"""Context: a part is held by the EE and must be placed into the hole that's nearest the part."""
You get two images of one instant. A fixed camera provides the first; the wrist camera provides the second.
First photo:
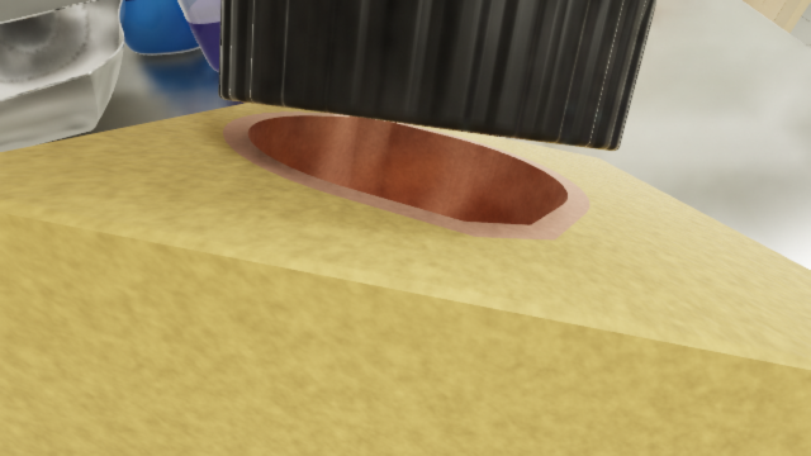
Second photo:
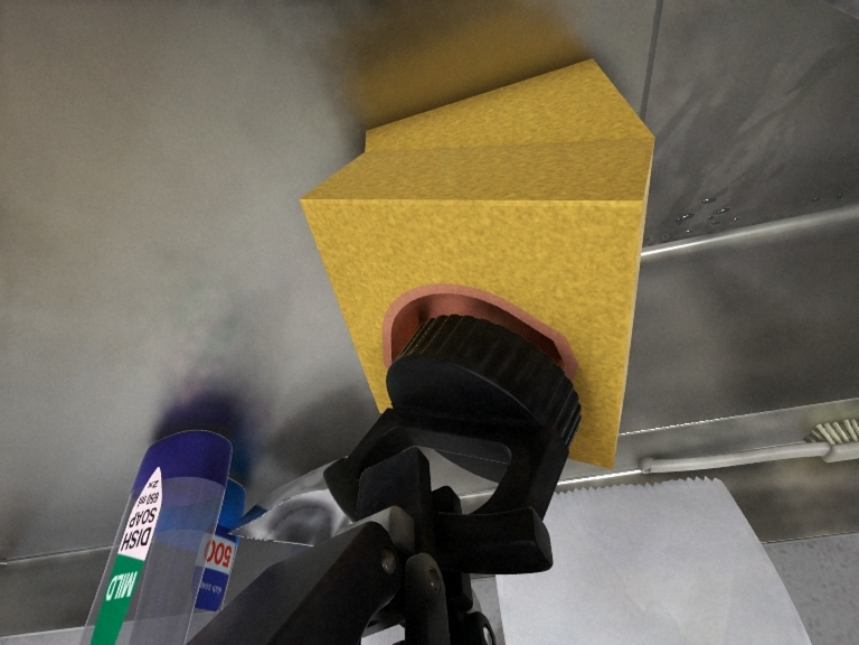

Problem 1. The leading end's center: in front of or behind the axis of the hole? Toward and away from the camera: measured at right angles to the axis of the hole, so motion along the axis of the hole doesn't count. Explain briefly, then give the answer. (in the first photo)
The first photo: leading end at (418, 125), hole at (413, 151)
The second photo: leading end at (490, 383), hole at (468, 364)
Let g be the gap along the axis, d the offset away from the first photo's camera, and s the offset to the right in the first photo
s ≈ 0.0 mm
In the first photo it looks 5.0 mm out along the axis: 0.98 g + 0.21 d = 5.0
In the second photo it looks 10.7 mm across the axis (right is positive): -0.9 d - 0.43 s = 10.7
Solving: g = 7.6 mm, d = -11.9 mm
Answer: In front

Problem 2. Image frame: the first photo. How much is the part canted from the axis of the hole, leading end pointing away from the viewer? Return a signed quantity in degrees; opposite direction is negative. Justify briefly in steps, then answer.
If it were straight, the part would be seen about 82° from end-on
It's seen about 90° from end-on
Its back end leans 90 - 82 = 8° away from the viewer, so its leading end points toward the viewer
Answer: -8

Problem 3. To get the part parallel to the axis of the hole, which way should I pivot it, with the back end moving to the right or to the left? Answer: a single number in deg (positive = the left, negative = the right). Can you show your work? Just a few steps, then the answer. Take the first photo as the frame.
Leading end at (418, 125)
10 mm back along its center line: (426, 70)
If it were straight, that would be at (430, 70)
The difference has a component of 3.8 px to the left
At about 5.44 px/mm, that's 3.8 / 5.44 = 0.7 mm
Its back end leans asin(0.7 / 10) = 4° that way, so its leading end points to the right
Answer: -4
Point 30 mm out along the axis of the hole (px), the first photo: (443, 3)
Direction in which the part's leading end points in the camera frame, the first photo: [-0.13, 0.96, 0.27]
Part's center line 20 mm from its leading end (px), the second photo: (465, 424)
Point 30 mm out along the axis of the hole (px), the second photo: (439, 422)
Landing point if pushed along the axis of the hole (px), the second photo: (496, 369)
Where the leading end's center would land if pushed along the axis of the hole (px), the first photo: (411, 164)
